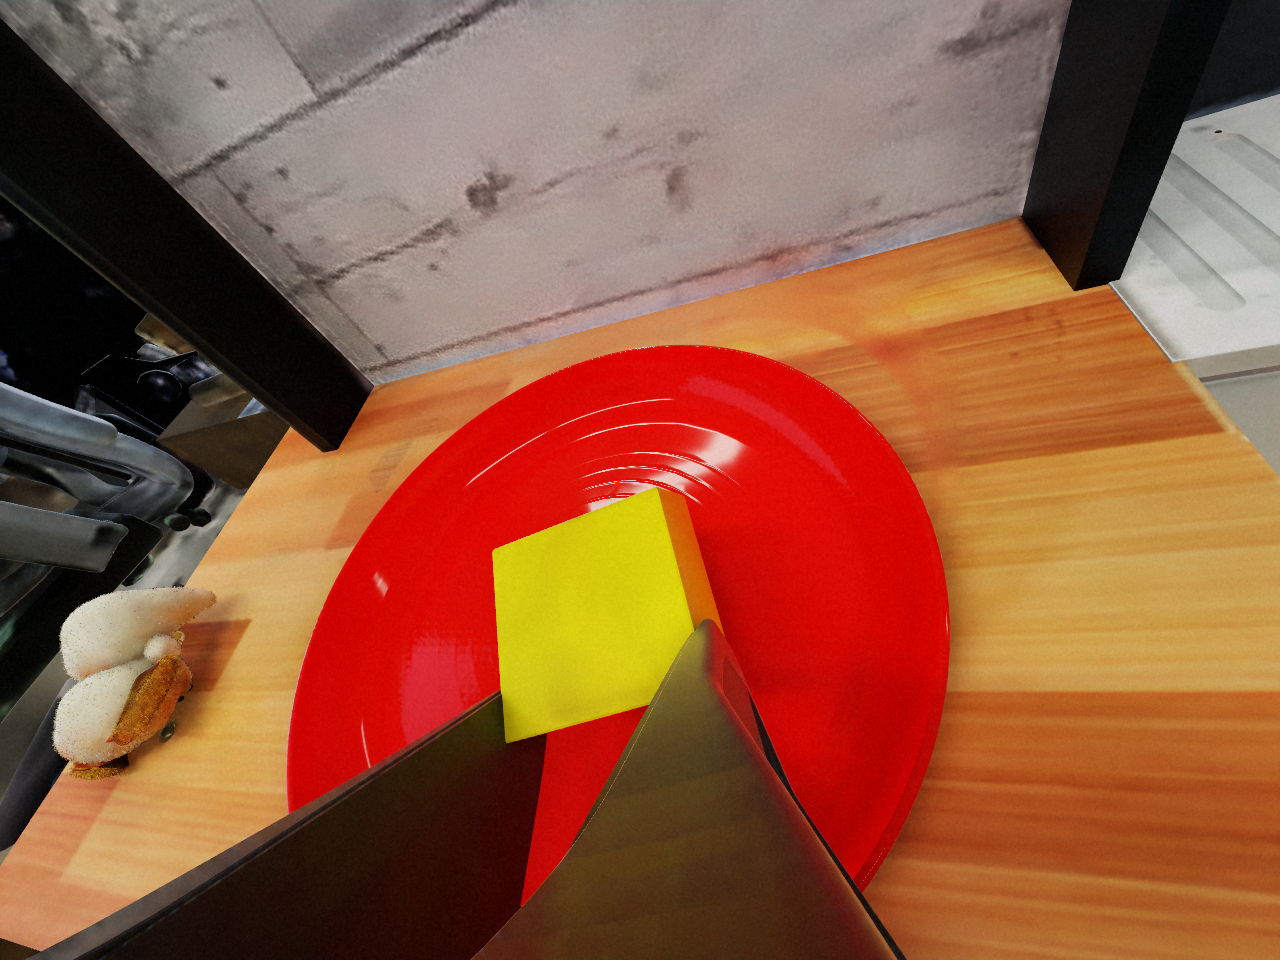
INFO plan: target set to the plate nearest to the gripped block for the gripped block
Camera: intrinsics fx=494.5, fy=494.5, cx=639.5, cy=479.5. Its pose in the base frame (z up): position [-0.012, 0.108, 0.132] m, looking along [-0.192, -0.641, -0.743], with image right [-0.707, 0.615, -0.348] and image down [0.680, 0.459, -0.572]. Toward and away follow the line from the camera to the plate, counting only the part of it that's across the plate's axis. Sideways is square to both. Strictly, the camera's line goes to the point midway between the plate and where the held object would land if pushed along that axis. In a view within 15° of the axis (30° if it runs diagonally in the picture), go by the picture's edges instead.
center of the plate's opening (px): (568, 569)
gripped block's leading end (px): (628, 592)
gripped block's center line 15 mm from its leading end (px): (601, 578)
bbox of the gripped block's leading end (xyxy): [548, 495, 729, 698]
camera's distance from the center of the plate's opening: 14.2 cm
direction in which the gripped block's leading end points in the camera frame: [0.38, 0.40, 0.84]
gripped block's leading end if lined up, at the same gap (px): (559, 560)
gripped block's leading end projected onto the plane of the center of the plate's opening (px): (636, 601)
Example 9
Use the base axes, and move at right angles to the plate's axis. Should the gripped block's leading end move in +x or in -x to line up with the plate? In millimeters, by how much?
7 mm +x
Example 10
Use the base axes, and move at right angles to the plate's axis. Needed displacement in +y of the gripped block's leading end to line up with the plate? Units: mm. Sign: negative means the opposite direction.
-23
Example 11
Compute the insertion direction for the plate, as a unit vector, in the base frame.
[0.00, 0.00, -1.00]
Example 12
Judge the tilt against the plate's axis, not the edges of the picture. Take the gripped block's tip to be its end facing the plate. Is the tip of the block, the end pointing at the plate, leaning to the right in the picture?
Yes
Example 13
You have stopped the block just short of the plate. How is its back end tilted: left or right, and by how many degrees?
Left, 9°
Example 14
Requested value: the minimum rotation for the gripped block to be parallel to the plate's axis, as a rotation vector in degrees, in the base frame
[7, -9, 0]
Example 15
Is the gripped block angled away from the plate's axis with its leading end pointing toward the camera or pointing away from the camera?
away
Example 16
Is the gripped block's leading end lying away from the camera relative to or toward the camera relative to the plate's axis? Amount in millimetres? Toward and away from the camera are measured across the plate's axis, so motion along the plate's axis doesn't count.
23 mm toward
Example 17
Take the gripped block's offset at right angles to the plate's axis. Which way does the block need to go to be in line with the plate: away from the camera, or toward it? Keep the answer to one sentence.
It needs to go away from the camera.
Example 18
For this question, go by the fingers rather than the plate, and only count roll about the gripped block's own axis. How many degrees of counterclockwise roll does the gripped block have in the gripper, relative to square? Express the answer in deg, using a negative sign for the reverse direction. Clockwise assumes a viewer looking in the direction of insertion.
-1
